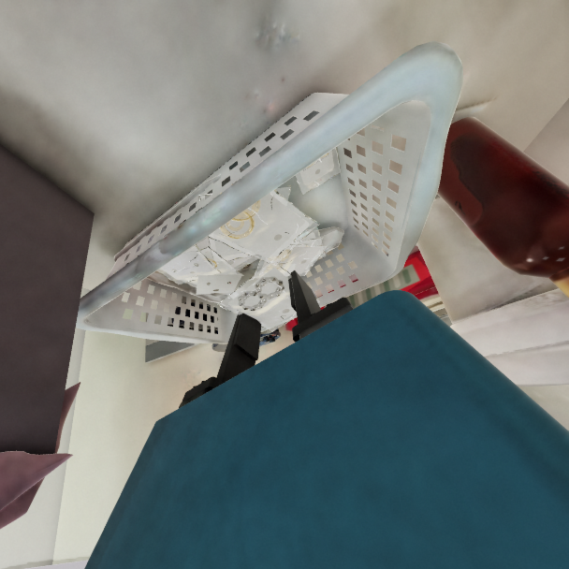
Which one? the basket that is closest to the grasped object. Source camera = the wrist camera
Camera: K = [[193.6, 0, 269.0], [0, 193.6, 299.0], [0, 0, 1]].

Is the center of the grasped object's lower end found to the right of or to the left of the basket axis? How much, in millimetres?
Right, 2.5 mm

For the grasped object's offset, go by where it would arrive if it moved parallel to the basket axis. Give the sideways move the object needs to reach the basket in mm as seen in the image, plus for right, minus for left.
-2.5 mm

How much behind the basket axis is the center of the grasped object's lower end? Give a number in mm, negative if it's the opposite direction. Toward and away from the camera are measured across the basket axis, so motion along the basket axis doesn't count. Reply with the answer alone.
-9.5
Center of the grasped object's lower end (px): (274, 303)
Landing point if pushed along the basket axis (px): (270, 289)

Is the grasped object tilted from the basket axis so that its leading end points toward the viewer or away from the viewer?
Away

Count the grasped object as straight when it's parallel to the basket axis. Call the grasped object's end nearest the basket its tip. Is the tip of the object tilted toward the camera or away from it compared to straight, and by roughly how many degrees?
Away from the camera, 16.7°
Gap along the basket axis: 13.5 mm
